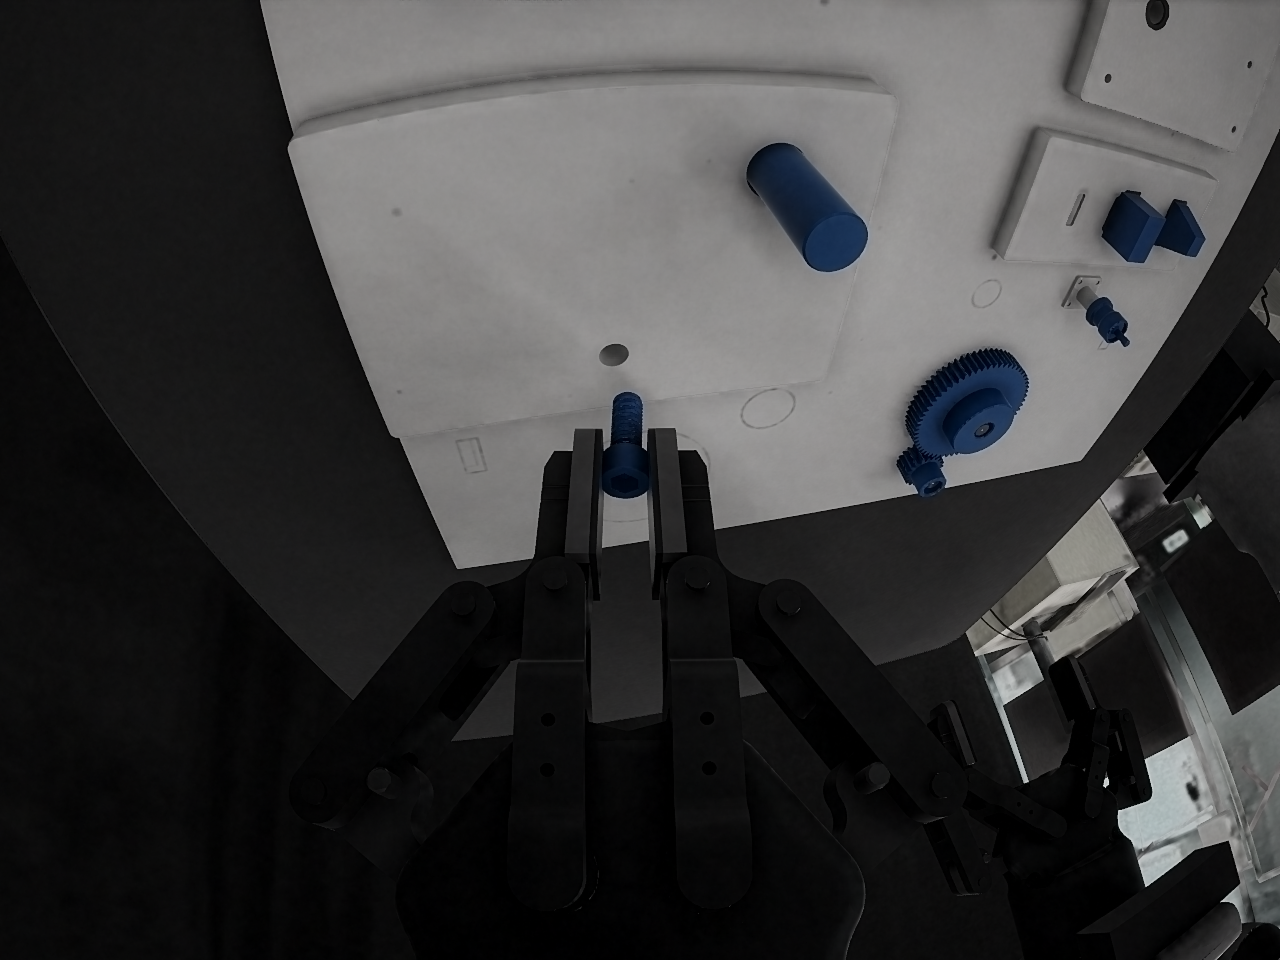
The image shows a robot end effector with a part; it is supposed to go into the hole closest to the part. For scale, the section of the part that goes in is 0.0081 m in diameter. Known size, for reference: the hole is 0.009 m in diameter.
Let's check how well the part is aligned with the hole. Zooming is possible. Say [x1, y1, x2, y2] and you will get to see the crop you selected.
[510, 240, 770, 500]
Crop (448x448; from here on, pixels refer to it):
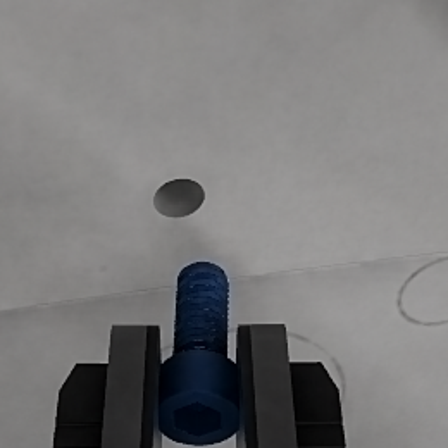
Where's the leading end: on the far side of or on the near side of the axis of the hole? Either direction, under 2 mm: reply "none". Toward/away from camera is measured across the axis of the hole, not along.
near side
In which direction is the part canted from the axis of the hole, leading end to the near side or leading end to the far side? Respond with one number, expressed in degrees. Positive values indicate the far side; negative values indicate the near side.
+4
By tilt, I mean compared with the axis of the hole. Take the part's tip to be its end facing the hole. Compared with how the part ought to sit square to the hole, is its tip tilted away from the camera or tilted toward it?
Away from the camera
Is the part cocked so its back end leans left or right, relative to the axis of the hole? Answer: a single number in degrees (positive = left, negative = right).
+11
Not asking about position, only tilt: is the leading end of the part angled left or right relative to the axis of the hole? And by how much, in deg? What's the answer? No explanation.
11° right
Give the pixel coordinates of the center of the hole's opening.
(179, 199)
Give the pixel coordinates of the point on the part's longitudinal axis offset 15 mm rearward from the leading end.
(200, 350)
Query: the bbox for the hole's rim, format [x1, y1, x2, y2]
[154, 179, 203, 217]
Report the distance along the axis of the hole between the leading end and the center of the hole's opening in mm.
24.4 mm
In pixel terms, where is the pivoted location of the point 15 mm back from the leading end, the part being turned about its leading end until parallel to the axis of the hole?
(221, 351)
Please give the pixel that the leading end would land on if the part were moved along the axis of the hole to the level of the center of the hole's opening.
(177, 181)
